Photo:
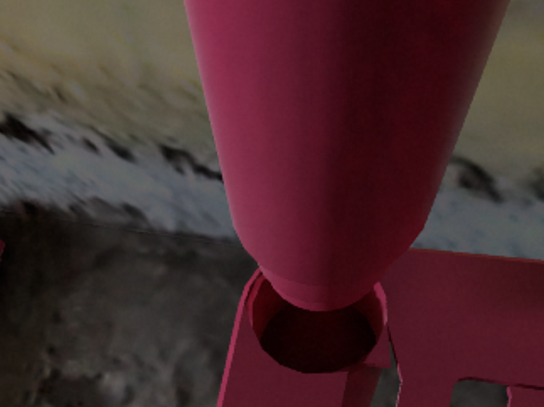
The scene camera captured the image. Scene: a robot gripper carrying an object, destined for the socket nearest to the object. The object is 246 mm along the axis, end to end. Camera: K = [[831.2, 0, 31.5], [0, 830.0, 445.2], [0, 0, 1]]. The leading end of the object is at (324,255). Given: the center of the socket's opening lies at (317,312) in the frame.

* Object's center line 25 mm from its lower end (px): (328,190)
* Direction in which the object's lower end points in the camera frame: [0.31, 0.11, 0.94]
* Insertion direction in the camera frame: [0.31, 0.18, 0.93]
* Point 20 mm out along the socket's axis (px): (319,266)
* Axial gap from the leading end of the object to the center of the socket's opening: 10.7 mm
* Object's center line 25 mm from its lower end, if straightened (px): (328,178)
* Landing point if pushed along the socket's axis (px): (323,280)
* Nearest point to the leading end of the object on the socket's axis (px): (318,289)
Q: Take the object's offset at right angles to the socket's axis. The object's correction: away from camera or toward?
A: Toward the camera.
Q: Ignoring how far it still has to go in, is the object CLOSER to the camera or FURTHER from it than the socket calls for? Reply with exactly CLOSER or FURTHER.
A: FURTHER
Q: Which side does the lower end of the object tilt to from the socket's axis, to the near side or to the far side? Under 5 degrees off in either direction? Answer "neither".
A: neither
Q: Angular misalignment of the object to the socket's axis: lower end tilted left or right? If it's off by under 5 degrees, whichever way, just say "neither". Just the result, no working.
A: neither
